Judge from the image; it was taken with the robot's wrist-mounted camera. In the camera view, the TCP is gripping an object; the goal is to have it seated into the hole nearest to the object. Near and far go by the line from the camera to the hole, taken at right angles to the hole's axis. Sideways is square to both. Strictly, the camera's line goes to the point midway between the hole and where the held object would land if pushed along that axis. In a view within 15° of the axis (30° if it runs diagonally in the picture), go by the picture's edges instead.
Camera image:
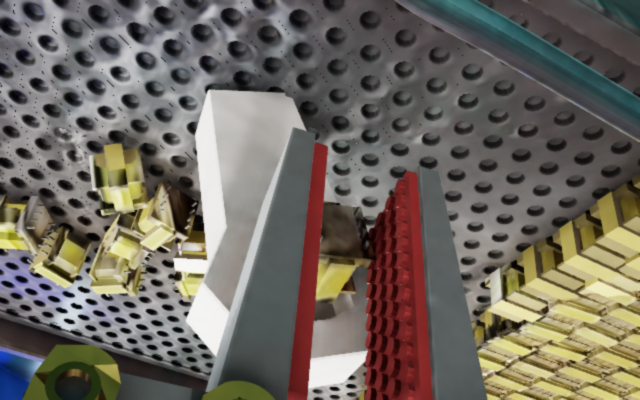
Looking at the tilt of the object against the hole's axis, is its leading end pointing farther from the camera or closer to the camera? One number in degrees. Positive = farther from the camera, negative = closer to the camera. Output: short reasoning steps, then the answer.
If it were straight, the object would be seen about 36° from end-on
It's seen about 44° from end-on
Its back end leans 44 - 36 = 8° farther from the camera, so its leading end points closer to the camera
Answer: -8

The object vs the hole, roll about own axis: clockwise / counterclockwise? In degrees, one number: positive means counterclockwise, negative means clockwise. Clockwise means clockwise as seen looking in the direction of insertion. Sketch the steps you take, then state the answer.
Across its leading end, its midline runs from (283, 267) to (346, 273)
Matched to the hole, that would run from (284, 272) to (344, 268)
So it's rolled about 10° clockwise
Answer: -10

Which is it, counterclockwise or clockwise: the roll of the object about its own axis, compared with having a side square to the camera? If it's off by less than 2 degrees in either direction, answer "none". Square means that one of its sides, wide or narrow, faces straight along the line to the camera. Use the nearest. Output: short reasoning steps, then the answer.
Across its leading end, its midline runs from (283, 267) to (346, 273)
Square to the camera, that would run from (285, 254) to (345, 286)
So it's rolled about 30° counterclockwise
Answer: counterclockwise

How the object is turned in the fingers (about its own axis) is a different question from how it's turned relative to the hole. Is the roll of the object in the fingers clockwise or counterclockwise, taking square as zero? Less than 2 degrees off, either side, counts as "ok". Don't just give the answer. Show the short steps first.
Across its leading end, its midline runs from (283, 267) to (346, 273)
Square in the fingers, that would run from (282, 261) to (347, 279)
So it's rolled about 13° counterclockwise
Answer: counterclockwise

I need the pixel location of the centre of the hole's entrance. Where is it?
(302, 274)

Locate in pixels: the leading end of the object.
(315, 270)

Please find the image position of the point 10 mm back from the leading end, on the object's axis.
(330, 241)

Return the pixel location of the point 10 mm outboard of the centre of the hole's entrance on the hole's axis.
(316, 251)

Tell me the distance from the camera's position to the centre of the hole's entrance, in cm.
15.1 cm

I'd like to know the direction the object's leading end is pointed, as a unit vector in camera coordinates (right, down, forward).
[-0.33, 0.69, 0.65]

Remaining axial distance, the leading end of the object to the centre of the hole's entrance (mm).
3.7 mm

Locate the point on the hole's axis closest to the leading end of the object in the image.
(307, 266)

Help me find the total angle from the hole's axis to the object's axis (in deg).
9
